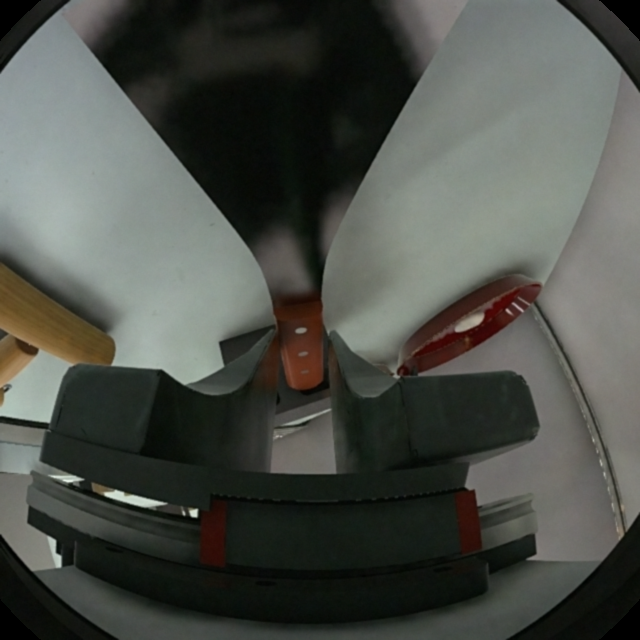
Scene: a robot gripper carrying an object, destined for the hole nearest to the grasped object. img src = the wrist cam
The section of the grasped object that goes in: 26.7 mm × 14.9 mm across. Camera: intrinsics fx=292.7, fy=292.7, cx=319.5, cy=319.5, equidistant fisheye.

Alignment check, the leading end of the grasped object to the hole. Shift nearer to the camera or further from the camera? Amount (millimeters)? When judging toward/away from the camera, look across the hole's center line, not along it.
1 mm nearer
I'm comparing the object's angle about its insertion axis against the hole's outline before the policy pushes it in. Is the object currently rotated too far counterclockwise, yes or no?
No.
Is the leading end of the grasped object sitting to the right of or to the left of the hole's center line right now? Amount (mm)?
9 mm left
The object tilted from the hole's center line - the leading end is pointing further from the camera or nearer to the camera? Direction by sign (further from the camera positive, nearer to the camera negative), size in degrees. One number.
-0.7
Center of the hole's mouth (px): (316, 381)
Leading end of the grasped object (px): (304, 380)
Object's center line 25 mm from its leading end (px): (303, 369)
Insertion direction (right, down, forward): [-0.02, 0.47, 0.88]
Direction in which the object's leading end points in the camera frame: [-0.02, 0.48, 0.88]
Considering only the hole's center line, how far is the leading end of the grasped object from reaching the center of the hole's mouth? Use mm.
Hard to tell from this far: about 0 to 14 mm. A closer look would help.
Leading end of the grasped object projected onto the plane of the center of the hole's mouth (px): (304, 381)
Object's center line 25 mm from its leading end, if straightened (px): (303, 370)
